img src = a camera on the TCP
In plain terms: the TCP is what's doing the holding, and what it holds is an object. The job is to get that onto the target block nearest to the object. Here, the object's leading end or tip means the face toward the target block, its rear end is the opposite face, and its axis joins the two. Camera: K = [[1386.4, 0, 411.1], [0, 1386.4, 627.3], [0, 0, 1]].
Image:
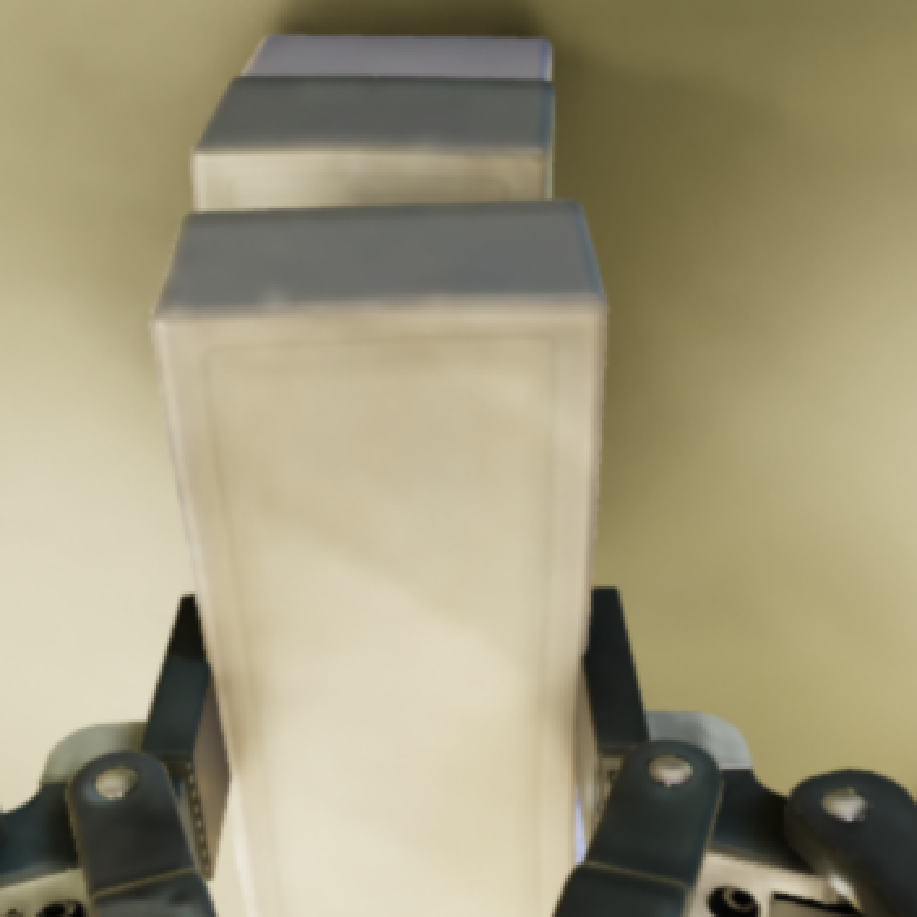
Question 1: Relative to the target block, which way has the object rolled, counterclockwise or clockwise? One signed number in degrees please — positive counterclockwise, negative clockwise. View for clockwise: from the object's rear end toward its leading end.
0.5
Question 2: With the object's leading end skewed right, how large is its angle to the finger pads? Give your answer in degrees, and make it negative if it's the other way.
-0.6
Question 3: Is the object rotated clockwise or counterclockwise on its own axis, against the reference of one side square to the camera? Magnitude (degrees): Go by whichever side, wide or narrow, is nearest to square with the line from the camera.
2.5° counterclockwise
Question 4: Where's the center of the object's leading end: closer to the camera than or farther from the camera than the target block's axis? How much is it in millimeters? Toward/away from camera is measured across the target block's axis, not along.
2.0 mm closer
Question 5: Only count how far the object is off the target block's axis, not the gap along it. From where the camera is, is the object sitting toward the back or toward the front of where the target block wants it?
front
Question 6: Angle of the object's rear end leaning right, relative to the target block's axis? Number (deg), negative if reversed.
6.2
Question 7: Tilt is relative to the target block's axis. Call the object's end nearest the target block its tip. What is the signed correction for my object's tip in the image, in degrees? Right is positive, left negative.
6.2°
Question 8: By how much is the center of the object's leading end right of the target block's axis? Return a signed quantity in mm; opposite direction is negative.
5.1
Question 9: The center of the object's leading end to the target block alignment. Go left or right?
Left
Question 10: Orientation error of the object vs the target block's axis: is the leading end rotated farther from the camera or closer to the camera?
Farther
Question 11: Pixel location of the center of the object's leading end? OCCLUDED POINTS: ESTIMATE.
[400, 598]
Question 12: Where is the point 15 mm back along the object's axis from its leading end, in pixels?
[400, 662]
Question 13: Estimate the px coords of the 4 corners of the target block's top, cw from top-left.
[179, 144], [551, 148], [526, 798], [266, 783]
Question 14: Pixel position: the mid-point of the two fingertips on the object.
[402, 636]
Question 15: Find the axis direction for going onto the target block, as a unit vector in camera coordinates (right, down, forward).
[0.11, -0.64, 0.76]
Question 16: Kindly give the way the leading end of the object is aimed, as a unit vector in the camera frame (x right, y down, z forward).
[-0.01, -0.63, 0.77]
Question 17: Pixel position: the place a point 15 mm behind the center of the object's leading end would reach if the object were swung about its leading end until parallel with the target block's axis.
[388, 662]
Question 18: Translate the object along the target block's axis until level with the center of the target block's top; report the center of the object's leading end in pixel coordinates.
[414, 522]
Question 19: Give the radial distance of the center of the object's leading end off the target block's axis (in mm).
5.4
